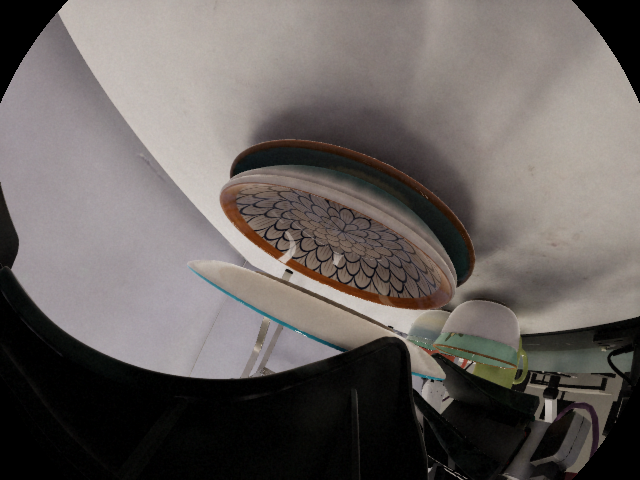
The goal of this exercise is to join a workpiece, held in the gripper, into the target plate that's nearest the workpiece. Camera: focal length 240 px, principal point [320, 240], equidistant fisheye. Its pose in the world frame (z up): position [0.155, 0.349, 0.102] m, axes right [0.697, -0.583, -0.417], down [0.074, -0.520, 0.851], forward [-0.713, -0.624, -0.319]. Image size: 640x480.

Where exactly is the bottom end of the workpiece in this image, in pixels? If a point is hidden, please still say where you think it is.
[323, 305]

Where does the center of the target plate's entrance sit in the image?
[329, 262]

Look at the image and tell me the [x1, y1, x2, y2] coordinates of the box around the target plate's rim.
[224, 184, 449, 308]

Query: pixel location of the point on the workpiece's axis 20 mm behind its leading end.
[312, 328]

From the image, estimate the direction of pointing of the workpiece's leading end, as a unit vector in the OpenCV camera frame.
[0.41, -0.86, 0.32]

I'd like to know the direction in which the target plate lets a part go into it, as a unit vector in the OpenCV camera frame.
[0.42, -0.85, 0.32]

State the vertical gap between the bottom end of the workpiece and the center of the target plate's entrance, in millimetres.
34.1 mm

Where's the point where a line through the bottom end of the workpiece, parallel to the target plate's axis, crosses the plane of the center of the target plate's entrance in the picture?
[340, 267]

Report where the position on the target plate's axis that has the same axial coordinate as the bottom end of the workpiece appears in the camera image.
[311, 300]

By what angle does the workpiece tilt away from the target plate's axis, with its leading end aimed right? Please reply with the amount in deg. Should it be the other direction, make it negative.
-1

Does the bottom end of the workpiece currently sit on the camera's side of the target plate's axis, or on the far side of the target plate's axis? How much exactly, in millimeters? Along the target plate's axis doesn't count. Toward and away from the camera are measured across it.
Can't tell exactly from this view: somewhere between 10.0 mm to the camera's side and 4.0 mm to the far side. I'd look again from closer, or from another side.

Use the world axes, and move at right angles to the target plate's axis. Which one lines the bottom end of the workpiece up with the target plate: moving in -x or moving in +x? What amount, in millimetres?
-x, 8.3 mm

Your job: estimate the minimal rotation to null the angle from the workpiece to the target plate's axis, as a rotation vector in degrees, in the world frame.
[-1, 0, 0]

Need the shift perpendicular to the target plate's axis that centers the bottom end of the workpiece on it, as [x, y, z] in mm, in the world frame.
[-8.3, 6.0, 0.0]

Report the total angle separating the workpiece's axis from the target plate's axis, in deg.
1 degree
